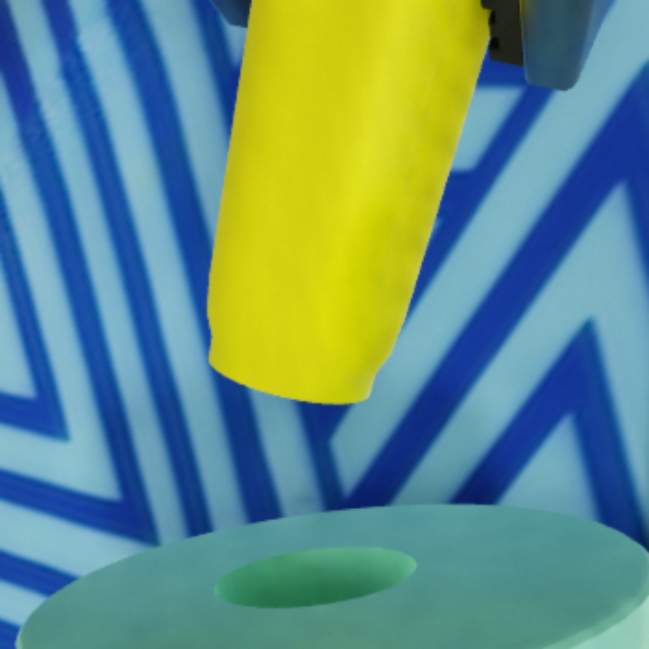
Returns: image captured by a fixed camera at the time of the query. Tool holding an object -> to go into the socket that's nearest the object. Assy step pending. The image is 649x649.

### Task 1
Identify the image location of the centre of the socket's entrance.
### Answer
(312, 574)

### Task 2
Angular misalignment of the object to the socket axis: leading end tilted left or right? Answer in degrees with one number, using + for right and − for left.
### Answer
-19.9

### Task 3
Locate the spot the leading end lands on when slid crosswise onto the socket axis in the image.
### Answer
(291, 372)

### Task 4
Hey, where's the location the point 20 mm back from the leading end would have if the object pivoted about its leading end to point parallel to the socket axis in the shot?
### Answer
(266, 158)

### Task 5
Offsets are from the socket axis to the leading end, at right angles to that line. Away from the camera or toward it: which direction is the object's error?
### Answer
Toward the camera.

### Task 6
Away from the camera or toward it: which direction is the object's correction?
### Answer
Away from the camera.

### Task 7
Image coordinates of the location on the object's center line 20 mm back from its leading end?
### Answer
(339, 155)

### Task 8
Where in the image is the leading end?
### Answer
(289, 373)

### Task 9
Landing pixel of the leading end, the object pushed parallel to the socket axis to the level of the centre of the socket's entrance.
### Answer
(311, 578)

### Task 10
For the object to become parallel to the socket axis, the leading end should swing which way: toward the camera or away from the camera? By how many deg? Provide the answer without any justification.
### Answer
Toward, 12.9°

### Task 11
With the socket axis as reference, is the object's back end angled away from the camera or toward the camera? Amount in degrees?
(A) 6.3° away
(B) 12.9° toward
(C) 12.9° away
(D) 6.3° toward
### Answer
B

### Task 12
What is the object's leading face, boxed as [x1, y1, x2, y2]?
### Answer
[209, 347, 369, 403]
